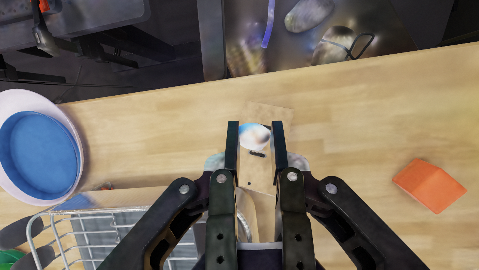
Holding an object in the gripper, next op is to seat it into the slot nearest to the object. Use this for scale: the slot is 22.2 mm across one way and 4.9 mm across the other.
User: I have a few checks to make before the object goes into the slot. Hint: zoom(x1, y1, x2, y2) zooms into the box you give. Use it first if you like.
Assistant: zoom(210, 100, 310, 200)
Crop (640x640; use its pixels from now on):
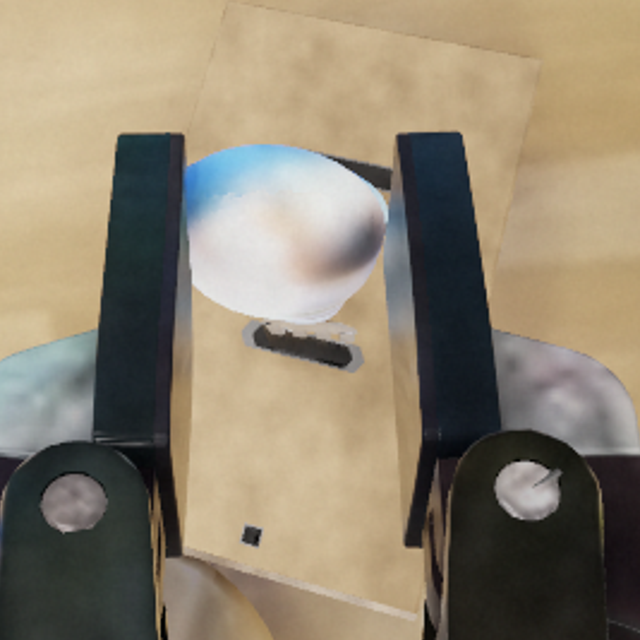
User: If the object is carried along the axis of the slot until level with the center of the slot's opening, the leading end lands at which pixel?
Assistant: (314, 344)
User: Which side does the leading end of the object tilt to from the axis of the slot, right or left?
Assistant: Left
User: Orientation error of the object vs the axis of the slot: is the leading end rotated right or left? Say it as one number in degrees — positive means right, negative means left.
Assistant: -1.6
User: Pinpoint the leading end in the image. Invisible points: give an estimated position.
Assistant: (312, 334)
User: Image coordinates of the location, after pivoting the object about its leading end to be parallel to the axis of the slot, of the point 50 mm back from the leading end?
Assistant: (294, 264)
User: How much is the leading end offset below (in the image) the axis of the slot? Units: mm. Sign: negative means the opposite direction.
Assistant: -0.2
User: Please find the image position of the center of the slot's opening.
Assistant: (302, 346)
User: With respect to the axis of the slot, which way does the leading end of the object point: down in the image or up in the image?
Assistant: Up
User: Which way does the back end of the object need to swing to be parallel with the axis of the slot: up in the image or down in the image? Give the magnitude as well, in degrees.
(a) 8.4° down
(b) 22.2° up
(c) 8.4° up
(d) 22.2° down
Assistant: c
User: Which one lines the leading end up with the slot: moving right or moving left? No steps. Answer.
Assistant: Left
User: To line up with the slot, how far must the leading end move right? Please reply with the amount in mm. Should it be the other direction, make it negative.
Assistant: -2.7
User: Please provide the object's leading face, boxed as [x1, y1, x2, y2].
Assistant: [269, 326, 354, 343]
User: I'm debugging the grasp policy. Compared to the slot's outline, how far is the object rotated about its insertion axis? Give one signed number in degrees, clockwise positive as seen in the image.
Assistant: -7.9°
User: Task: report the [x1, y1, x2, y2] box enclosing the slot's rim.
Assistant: [252, 326, 352, 366]
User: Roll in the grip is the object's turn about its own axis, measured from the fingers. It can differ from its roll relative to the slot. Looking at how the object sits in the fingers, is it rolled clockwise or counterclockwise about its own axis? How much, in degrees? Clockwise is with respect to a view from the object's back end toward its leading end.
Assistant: Clockwise, 7.5°
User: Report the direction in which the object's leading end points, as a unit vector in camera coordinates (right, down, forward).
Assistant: [0.12, 0.18, 0.98]
